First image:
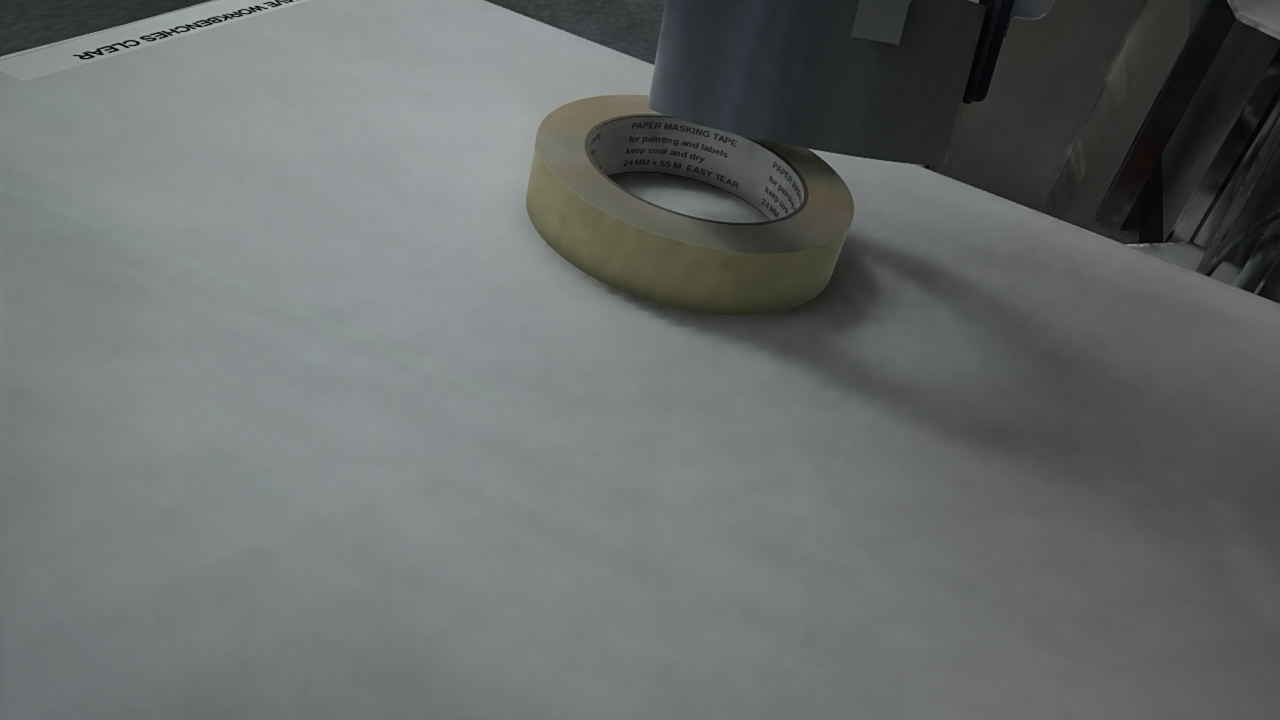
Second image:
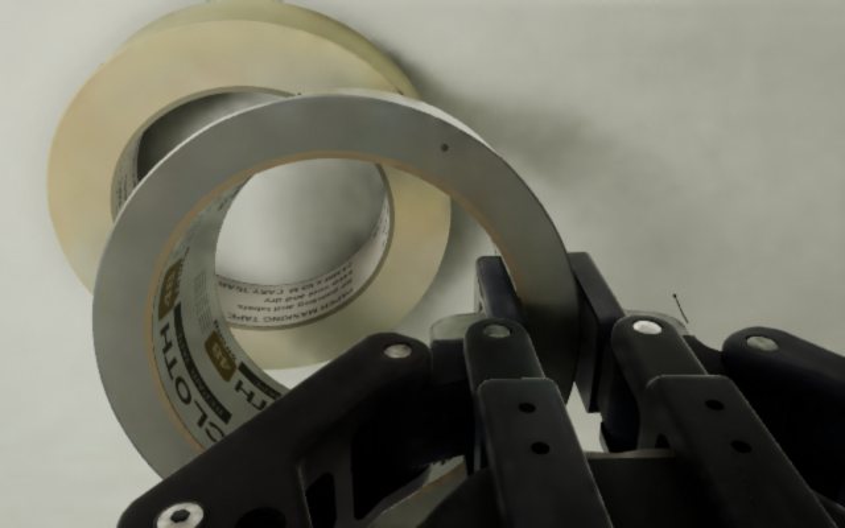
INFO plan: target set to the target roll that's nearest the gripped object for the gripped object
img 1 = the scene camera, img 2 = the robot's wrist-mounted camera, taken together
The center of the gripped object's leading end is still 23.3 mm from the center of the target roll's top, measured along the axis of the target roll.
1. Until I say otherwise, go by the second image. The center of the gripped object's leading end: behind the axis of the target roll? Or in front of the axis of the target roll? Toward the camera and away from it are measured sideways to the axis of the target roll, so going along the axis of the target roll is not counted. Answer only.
Behind

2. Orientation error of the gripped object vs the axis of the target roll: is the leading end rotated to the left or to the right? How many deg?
Right, 7 degrees

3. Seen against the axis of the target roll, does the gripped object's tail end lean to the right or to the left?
Left

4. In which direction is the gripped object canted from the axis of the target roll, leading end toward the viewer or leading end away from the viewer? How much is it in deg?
Away, 17 degrees
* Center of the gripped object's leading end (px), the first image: (795, 132)
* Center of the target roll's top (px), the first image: (697, 165)
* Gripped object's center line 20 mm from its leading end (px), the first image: (808, 72)
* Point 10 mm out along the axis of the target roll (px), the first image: (704, 139)
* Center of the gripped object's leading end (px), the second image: (355, 277)
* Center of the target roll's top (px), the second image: (256, 221)
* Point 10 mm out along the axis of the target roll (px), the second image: (252, 238)
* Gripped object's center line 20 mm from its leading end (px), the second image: (349, 300)
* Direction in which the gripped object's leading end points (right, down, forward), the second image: [-0.02, -0.26, 0.96]
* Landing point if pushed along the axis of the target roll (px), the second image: (355, 235)
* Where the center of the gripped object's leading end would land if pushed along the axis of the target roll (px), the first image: (775, 192)

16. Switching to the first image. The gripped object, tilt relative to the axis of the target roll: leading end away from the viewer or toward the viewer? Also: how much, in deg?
Toward, 17 degrees

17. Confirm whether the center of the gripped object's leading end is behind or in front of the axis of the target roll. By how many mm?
In front, 3.8 mm
